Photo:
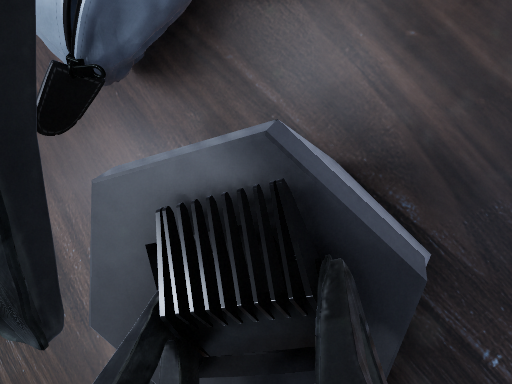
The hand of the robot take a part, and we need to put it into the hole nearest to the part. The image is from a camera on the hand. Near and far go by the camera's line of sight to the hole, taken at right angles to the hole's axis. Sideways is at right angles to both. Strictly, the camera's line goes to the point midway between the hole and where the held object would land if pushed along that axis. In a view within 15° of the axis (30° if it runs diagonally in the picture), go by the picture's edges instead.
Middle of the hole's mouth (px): (231, 307)
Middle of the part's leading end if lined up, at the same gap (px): (226, 317)
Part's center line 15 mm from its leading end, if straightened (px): (234, 298)
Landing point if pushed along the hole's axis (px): (254, 260)
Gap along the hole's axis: 5.5 mm
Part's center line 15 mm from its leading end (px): (234, 298)
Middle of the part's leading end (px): (249, 269)

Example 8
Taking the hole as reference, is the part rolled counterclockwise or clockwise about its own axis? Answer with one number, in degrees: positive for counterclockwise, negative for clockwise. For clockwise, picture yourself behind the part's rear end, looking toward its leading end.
0.1
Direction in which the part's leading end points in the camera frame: [0.27, -0.37, 0.89]

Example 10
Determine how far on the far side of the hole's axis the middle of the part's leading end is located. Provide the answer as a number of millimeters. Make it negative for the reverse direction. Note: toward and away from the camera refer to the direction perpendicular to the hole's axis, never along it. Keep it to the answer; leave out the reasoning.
-21.5

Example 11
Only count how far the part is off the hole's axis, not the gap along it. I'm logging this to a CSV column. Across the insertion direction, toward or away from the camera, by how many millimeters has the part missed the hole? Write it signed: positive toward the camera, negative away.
21.5
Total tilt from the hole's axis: 0.7°
